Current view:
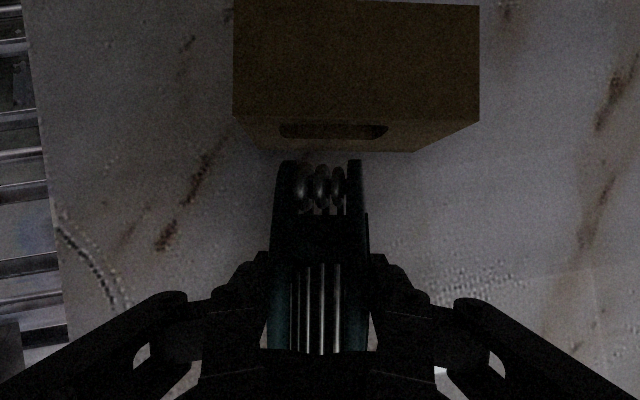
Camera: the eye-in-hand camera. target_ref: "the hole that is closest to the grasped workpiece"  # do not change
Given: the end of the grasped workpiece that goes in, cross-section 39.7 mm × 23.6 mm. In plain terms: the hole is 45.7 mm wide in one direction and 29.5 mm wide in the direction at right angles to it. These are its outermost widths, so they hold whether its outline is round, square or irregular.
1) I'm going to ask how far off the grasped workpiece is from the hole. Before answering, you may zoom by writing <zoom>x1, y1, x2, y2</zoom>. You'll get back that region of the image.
<zoom>130, 20, 510, 400</zoom>
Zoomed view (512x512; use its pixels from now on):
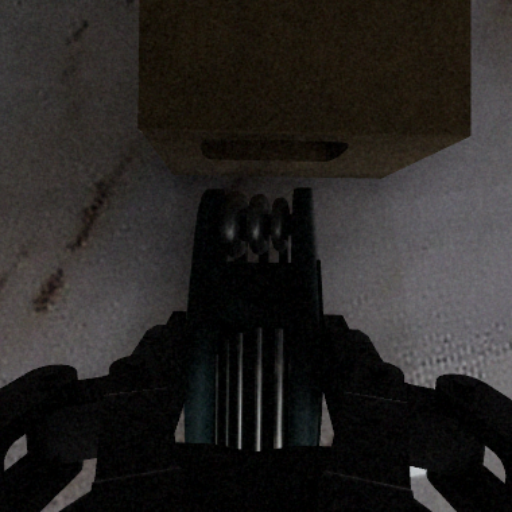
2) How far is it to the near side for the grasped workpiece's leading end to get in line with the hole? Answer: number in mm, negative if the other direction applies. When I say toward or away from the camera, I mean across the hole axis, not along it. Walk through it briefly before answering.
Leading end at (258, 188), hole at (272, 151)
Gap along the axis ≈ 11.9 mm
Pushed straight in, it lands at (258, 151)
Its miss has a component of 0.2 px to the far side
Scale that way ≈ 0.68 px/mm
Offset = 0.2 / 0.68 = 0.3 mm
=> 0.3
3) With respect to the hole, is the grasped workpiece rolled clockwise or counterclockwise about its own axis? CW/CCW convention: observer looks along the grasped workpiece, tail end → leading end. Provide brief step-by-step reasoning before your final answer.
Across its leading end, its midline runs from (207, 189) to (312, 188)
Matched to the hole, that would run from (204, 187) to (311, 190)
So it's rolled about 16° counterclockwise
=> counterclockwise
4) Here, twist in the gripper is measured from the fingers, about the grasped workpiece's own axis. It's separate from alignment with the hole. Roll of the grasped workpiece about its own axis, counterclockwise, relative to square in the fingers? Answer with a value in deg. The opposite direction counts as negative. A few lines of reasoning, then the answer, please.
Across its leading end, its midline runs from (207, 189) to (312, 188)
Square in the fingers, that would run from (204, 187) to (312, 189)
So it's rolled about 12° counterclockwise
=> 12
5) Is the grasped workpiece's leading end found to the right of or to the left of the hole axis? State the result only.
left
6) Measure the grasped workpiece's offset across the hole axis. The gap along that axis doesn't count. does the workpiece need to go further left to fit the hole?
no
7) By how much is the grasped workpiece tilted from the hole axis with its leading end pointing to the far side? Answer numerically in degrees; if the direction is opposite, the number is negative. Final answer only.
1
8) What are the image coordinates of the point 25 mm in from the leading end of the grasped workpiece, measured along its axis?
(257, 266)
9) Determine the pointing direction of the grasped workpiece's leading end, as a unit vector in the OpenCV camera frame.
[0.02, -1.00, 0.03]
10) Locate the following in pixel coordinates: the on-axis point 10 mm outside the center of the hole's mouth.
(272, 182)
